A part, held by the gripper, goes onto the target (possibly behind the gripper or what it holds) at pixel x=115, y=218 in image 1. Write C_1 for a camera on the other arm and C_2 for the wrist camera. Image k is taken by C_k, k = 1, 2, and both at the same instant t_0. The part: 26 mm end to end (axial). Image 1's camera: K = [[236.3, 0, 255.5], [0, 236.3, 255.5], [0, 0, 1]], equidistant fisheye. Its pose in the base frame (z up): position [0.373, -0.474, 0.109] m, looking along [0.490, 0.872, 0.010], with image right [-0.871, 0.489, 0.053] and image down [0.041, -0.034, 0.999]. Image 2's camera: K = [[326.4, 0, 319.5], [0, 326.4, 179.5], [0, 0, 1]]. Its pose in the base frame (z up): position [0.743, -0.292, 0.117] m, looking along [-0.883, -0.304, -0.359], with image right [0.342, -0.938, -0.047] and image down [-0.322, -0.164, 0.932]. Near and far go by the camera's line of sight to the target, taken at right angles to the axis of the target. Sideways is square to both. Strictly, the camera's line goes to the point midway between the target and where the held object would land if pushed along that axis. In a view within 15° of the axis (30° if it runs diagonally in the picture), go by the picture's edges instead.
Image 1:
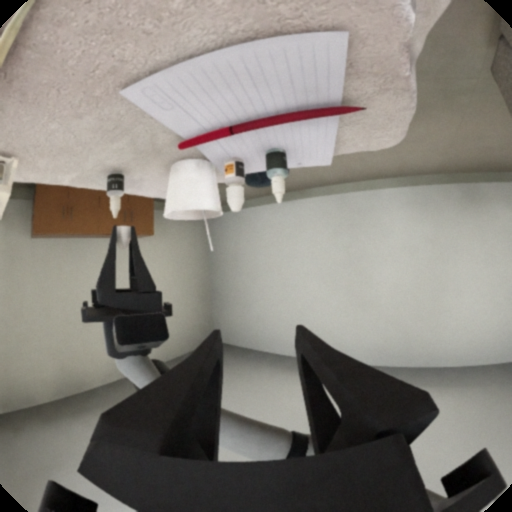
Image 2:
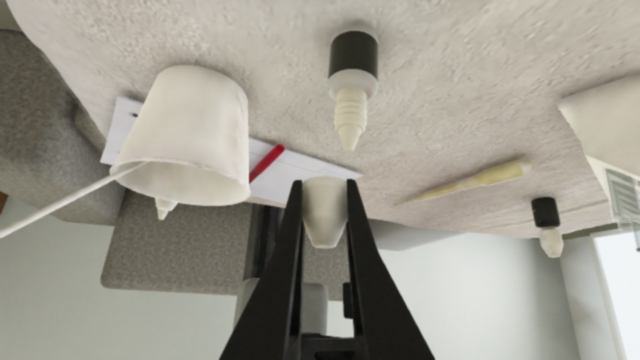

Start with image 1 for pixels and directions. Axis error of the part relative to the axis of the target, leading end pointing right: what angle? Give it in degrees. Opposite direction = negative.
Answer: +1.0
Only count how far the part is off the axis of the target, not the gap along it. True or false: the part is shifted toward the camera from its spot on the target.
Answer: True
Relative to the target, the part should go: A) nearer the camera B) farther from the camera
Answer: B
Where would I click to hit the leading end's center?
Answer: [123, 226]
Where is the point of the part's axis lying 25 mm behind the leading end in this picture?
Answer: [123, 248]
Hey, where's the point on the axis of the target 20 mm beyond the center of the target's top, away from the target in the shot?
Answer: [115, 234]
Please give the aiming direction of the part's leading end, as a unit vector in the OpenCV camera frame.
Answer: [-0.05, -1.00, 0.01]
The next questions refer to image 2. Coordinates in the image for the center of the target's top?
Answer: [348, 150]
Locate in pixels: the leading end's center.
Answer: [325, 184]
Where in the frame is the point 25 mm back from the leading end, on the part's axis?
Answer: [324, 245]
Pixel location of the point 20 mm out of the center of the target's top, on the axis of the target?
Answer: [348, 197]
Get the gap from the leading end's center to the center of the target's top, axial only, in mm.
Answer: 11.9 mm
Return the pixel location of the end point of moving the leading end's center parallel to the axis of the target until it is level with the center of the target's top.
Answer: [326, 158]
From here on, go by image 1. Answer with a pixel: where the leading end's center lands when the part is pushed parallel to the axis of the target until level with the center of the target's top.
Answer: [123, 216]
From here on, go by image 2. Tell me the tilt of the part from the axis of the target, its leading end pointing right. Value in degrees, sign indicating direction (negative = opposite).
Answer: -1.1
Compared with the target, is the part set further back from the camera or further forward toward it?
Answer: Further back
